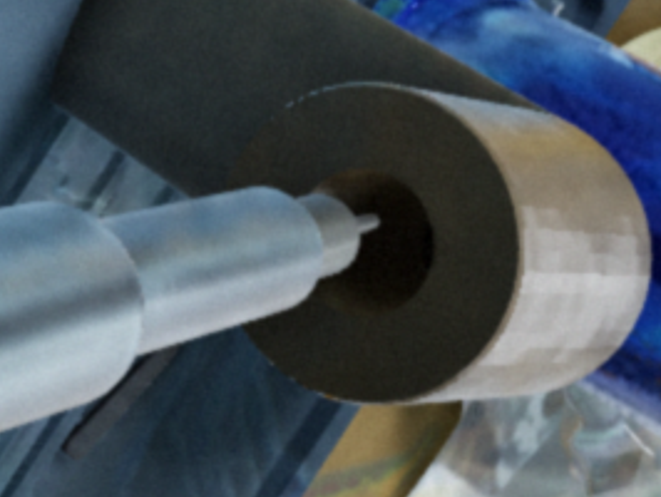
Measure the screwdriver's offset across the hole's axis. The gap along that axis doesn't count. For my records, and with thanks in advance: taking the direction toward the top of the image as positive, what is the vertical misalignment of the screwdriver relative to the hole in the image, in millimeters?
+1.5 mm
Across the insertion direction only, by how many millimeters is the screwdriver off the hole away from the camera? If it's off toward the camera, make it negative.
-3.7 mm
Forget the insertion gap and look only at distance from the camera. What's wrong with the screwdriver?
Too close to the camera.
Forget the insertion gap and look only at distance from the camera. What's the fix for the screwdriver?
Move it away from the camera.
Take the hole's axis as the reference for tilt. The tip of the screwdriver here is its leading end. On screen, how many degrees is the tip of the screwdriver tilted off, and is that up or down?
7°, up
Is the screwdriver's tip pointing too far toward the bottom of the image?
No
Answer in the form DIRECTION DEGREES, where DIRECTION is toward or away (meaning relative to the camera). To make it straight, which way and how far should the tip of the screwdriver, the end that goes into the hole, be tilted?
toward 2
